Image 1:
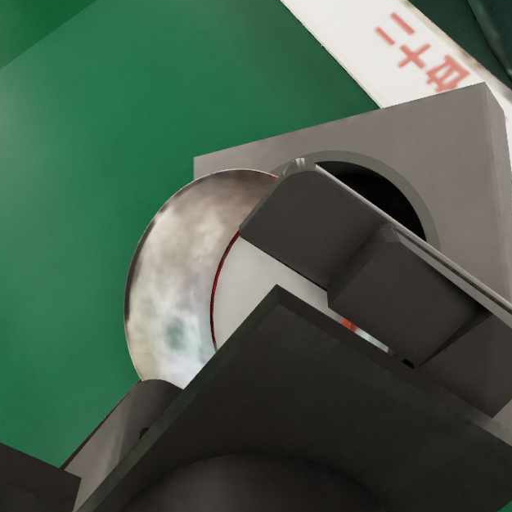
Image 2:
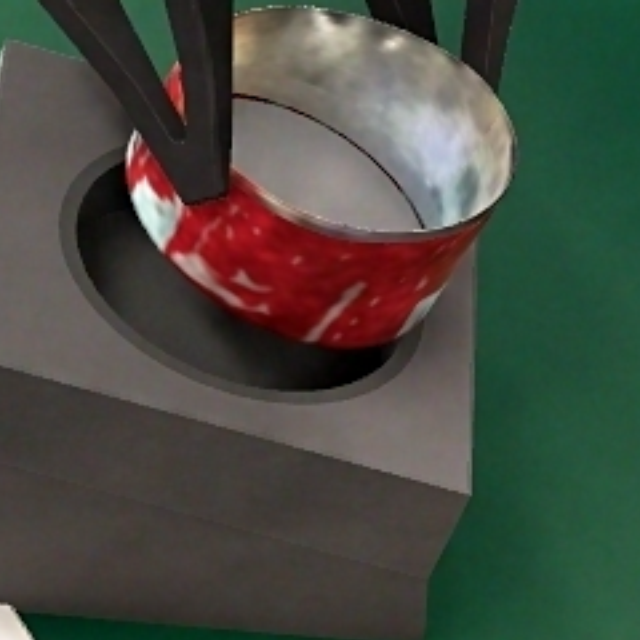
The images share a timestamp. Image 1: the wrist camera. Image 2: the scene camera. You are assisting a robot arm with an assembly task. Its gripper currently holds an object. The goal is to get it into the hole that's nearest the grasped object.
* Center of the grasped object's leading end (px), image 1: (294, 304)
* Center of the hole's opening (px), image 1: (317, 268)
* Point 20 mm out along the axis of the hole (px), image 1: (290, 261)
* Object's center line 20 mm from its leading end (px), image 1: (258, 299)
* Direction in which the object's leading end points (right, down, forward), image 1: [0.64, 0.19, 0.75]
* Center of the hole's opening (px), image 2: (242, 267)
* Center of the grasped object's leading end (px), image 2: (281, 220)
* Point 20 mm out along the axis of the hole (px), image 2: (268, 207)
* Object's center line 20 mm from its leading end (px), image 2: (316, 165)
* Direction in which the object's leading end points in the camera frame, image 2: [-0.39, 0.62, 0.68]
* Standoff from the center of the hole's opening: 6.6 mm
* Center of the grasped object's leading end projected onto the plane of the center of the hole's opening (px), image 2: (273, 239)
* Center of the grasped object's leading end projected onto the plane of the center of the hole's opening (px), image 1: (302, 306)
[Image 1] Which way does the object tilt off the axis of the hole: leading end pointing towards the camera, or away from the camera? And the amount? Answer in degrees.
7.3 degrees towards
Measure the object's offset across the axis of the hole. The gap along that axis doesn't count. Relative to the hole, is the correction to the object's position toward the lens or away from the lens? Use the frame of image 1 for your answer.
Toward the lens
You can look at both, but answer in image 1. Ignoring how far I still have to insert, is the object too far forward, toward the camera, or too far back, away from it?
It's too far back.
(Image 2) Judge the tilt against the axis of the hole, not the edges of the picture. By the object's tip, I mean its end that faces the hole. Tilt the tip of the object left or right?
Right
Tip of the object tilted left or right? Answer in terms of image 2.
Left
